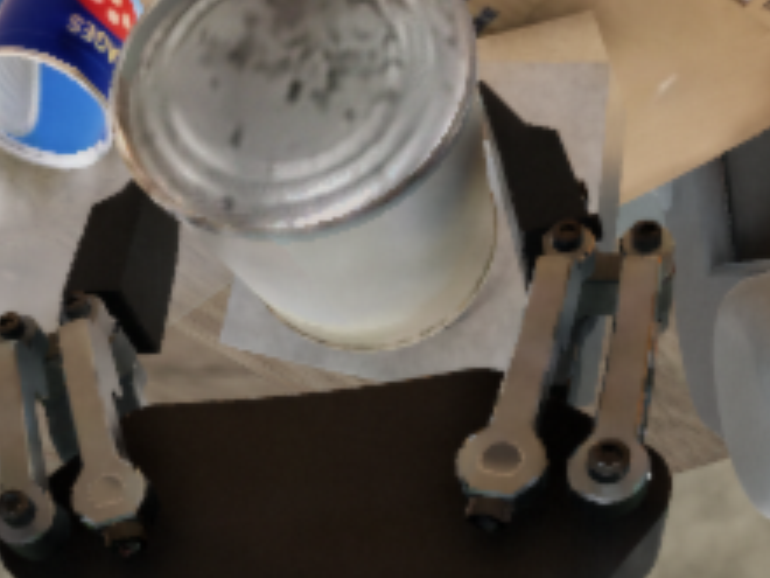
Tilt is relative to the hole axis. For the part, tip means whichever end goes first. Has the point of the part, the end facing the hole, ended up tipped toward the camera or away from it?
Away from it
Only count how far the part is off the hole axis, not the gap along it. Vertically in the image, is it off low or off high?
Low
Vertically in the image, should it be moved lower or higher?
Higher
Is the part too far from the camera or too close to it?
Too close to the camera, by 3.5 mm.
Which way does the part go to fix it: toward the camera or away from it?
Away from the camera, 3.5 mm.
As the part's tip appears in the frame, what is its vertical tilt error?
Tip tilted down
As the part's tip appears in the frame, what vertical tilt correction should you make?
Tip tilted up
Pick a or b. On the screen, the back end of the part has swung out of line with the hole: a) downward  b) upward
b
